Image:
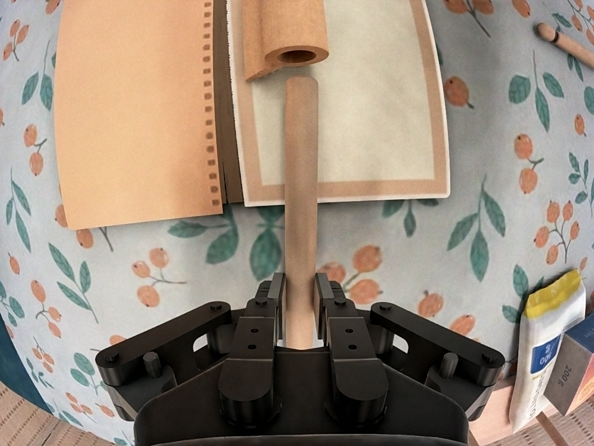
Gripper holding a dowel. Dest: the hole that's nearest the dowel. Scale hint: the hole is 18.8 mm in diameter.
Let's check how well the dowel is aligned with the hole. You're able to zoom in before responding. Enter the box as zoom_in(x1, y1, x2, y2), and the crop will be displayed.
zoom_in(210, 0, 400, 190)
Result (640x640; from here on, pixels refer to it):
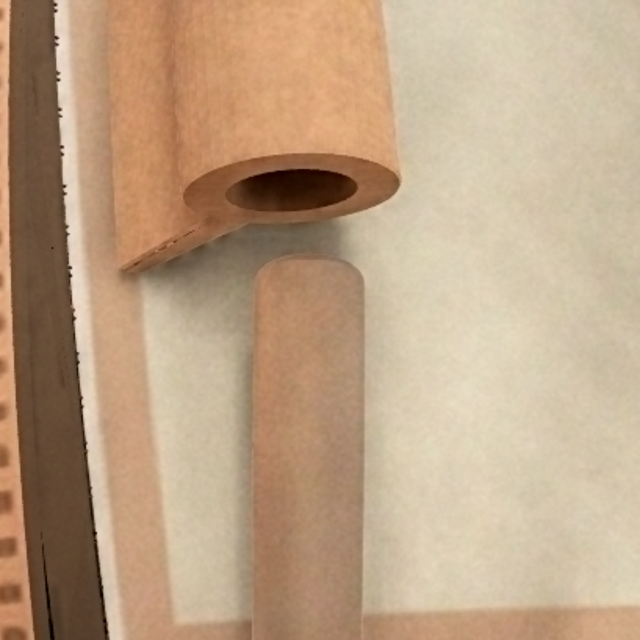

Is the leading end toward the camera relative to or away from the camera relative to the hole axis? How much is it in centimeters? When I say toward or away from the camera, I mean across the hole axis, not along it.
Away, 0.87 cm

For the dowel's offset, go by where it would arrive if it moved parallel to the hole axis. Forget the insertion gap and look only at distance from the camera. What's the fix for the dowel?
Move it toward the camera.

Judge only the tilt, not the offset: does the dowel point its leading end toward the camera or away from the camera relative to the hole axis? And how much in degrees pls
Away, 1.4°

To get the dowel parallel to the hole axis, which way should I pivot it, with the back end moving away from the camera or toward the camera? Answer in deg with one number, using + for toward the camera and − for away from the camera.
-1.4

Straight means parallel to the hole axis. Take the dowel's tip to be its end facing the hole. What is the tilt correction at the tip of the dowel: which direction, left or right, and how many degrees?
Left, 4.4°

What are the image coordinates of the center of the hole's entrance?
(291, 191)

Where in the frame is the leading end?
(309, 257)

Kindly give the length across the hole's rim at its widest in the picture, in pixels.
132 px

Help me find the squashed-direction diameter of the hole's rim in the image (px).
42 px

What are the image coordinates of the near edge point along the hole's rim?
(289, 169)

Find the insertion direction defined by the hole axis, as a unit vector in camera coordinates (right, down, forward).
[-0.07, -0.97, -0.25]

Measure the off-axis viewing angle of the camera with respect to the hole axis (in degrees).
70.4°

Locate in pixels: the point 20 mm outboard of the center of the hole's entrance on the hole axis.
(301, 321)

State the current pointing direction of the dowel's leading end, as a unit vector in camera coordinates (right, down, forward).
[0.01, -0.97, -0.23]

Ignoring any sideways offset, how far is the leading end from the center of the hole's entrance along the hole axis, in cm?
0.80 cm

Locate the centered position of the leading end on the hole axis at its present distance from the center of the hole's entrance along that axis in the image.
(295, 242)

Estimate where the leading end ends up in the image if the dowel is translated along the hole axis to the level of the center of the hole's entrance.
(306, 209)
